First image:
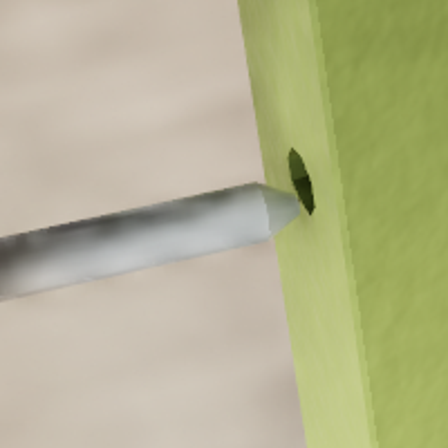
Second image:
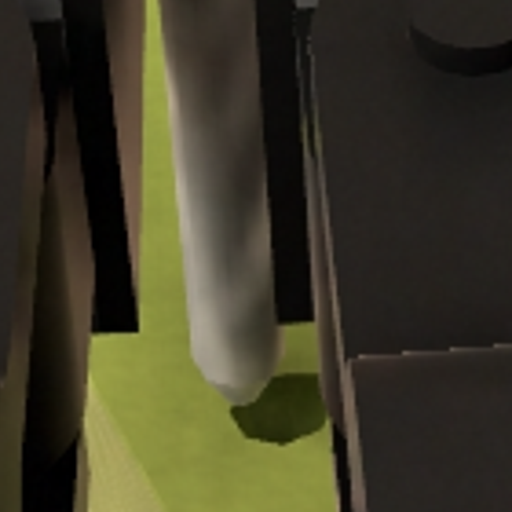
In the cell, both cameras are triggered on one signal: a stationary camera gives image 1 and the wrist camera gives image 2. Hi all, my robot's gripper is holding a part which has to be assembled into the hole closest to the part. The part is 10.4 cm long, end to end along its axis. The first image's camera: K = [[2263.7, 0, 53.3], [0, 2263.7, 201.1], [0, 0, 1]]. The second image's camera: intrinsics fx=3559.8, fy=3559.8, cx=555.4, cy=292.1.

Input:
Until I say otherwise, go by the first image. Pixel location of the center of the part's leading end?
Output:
[296, 204]
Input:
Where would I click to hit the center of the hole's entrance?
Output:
[301, 181]
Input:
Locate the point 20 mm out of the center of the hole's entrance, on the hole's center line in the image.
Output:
[80, 246]
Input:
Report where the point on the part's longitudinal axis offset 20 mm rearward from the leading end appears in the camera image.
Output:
[68, 254]
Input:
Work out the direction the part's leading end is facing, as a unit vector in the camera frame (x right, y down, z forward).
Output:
[0.97, -0.21, 0.10]
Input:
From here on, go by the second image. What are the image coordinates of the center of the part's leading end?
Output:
[241, 393]
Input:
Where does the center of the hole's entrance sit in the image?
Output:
[282, 405]
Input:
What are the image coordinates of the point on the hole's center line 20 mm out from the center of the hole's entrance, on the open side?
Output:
[232, 146]
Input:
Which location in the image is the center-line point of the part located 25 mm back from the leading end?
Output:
[215, 57]
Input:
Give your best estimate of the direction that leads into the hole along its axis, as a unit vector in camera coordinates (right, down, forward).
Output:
[0.08, 0.71, 0.70]
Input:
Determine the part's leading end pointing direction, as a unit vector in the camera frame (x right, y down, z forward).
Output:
[-0.01, 0.72, 0.70]
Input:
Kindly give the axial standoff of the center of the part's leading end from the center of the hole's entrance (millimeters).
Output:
1.3 mm
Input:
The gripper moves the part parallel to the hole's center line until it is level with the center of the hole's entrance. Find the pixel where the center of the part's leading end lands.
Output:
[245, 409]
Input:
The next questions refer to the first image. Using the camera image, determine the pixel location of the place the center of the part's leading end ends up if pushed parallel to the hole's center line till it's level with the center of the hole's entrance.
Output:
[310, 199]
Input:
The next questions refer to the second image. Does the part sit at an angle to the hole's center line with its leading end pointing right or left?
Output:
Left
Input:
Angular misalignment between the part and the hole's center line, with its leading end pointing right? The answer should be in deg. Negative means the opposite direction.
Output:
-4.9
